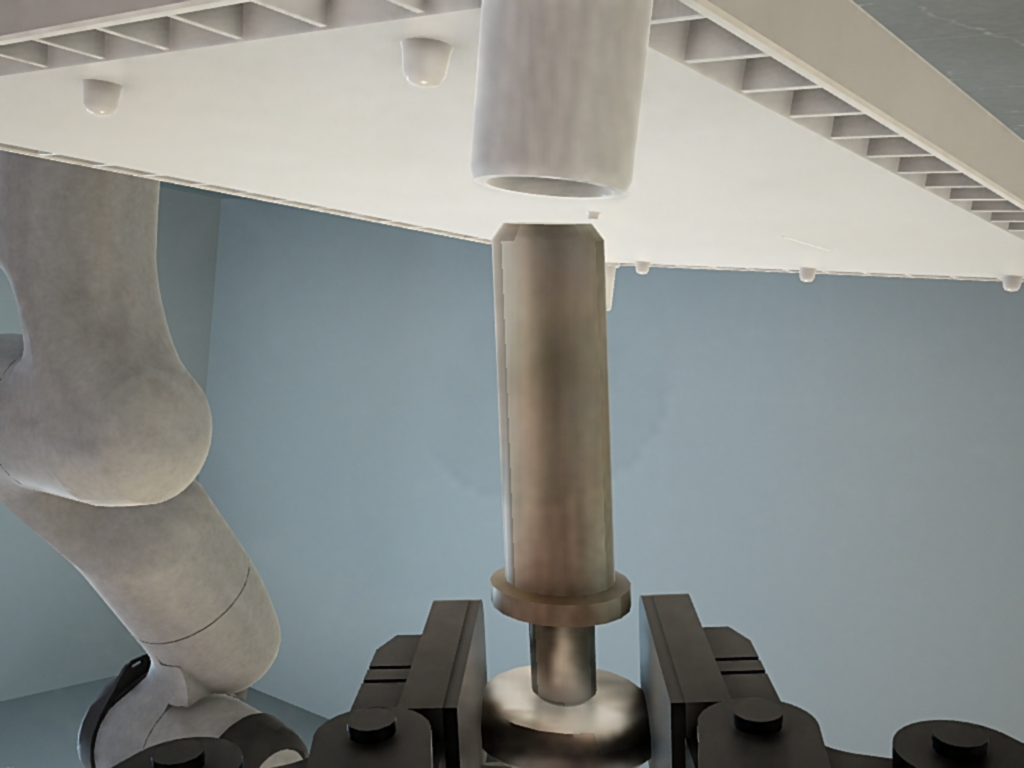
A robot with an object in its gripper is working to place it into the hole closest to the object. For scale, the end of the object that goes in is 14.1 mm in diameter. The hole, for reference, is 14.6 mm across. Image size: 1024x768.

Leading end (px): (547, 220)
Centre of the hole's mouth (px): (549, 187)
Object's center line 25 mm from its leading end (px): (547, 417)
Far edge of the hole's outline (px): (548, 195)
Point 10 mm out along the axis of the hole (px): (542, 268)
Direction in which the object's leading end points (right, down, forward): [-0.01, -0.97, -0.24]
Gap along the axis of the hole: 4.2 mm
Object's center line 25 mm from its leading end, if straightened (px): (528, 423)
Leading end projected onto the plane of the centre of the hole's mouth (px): (550, 185)

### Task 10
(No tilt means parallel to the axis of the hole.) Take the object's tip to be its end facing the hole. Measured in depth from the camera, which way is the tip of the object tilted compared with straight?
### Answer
Toward the camera

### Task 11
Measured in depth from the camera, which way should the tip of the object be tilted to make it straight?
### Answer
Away from the camera

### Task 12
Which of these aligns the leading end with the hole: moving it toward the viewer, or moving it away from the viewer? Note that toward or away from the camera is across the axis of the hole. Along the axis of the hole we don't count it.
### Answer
Away

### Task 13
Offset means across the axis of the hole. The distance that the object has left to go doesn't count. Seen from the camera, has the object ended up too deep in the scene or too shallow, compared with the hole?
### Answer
Too shallow

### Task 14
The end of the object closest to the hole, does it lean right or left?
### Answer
It leans left.
